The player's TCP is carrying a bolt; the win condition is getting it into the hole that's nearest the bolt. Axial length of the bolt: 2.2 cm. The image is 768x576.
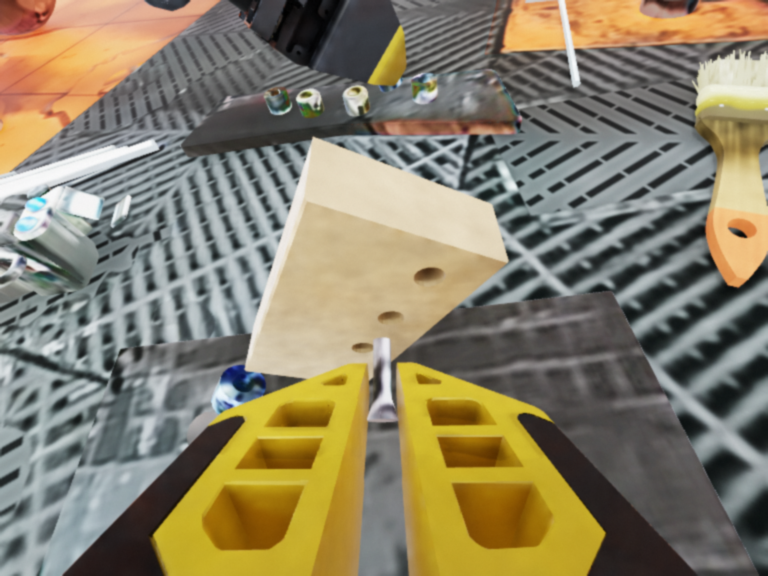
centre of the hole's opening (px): (391, 318)
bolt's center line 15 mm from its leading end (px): (382, 393)
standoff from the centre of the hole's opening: 4 mm
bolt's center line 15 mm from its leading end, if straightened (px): (383, 391)
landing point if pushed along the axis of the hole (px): (381, 327)
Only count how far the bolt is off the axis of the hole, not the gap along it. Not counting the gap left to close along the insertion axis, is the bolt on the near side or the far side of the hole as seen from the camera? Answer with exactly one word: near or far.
far
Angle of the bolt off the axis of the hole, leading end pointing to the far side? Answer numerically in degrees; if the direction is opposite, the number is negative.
-8
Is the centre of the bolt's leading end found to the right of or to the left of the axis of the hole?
left
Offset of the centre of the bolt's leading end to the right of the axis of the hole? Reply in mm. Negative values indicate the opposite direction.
-3
